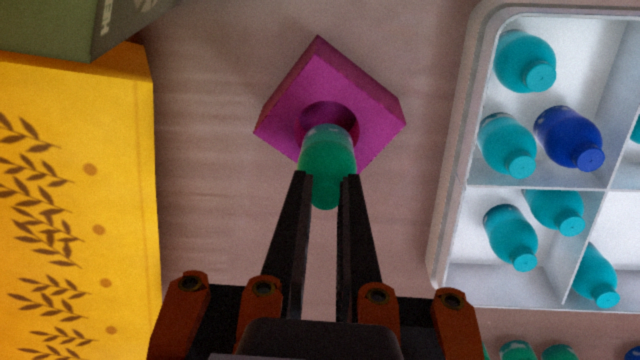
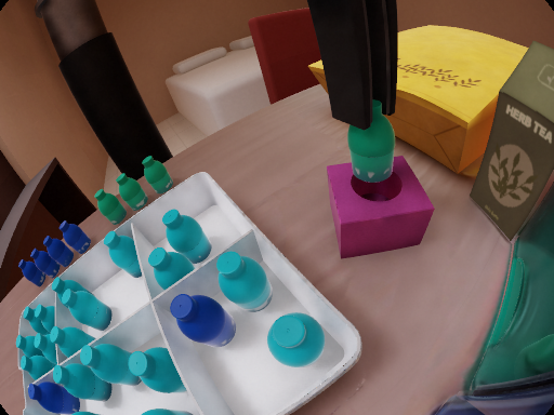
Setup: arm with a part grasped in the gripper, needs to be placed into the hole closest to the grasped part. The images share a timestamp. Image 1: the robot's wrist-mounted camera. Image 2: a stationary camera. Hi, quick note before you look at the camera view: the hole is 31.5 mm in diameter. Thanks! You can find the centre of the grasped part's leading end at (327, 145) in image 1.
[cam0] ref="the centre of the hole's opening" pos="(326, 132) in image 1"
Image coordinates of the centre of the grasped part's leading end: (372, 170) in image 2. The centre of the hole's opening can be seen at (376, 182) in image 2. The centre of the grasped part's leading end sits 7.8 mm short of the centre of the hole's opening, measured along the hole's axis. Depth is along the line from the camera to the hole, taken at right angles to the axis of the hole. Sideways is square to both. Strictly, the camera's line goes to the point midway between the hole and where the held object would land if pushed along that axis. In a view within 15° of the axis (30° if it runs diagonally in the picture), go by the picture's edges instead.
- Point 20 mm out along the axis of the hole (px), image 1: (325, 150)
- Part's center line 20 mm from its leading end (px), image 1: (326, 168)
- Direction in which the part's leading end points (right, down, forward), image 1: [0.04, -0.57, 0.82]
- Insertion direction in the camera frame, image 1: [0.03, -0.50, 0.86]
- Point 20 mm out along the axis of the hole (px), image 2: (378, 154)
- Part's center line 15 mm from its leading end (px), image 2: (371, 148)
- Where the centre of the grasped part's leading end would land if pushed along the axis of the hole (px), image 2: (371, 180)
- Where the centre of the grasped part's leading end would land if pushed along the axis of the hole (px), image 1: (327, 138)
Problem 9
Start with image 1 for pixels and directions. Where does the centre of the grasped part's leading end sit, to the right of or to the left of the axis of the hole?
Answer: Right
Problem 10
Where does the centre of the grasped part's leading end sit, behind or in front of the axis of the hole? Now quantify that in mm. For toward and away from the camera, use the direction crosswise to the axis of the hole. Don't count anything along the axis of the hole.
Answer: 3.1 mm behind
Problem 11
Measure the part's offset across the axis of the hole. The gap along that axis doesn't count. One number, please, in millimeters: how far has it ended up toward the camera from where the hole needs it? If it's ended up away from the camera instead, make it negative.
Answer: -3.1 mm
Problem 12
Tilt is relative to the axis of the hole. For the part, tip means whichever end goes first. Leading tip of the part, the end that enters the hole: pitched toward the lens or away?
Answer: Toward the lens
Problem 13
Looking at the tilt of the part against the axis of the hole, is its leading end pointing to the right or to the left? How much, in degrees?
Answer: 0°
